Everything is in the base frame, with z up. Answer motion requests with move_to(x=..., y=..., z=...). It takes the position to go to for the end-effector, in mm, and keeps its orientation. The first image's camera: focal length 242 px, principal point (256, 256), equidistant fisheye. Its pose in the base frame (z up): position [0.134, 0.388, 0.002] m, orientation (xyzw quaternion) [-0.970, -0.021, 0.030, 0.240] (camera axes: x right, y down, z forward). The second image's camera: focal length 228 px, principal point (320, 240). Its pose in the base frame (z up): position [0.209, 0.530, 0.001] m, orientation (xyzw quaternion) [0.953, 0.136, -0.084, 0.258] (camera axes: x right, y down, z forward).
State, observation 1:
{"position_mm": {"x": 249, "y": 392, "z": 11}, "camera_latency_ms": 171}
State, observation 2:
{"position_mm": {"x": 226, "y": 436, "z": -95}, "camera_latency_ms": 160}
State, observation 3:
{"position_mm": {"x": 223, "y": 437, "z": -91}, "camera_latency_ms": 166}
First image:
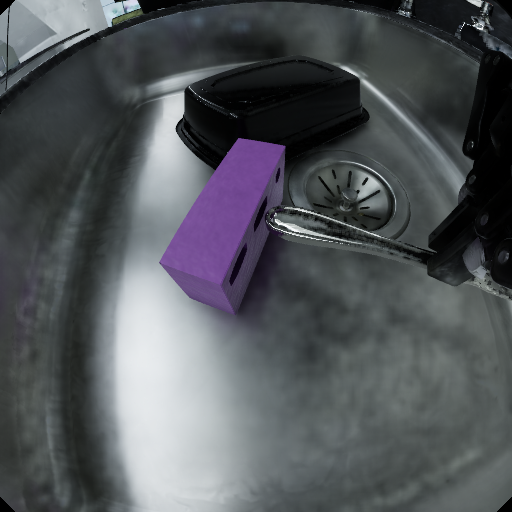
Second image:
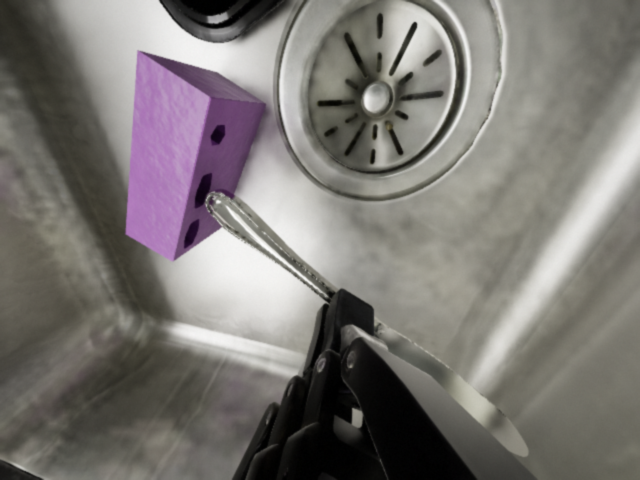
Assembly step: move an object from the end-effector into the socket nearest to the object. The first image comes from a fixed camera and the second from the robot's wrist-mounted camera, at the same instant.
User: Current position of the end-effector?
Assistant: {"x": 223, "y": 437, "z": -91}

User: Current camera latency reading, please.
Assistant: 166 ms

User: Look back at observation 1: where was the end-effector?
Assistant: {"x": 249, "y": 392, "z": 11}
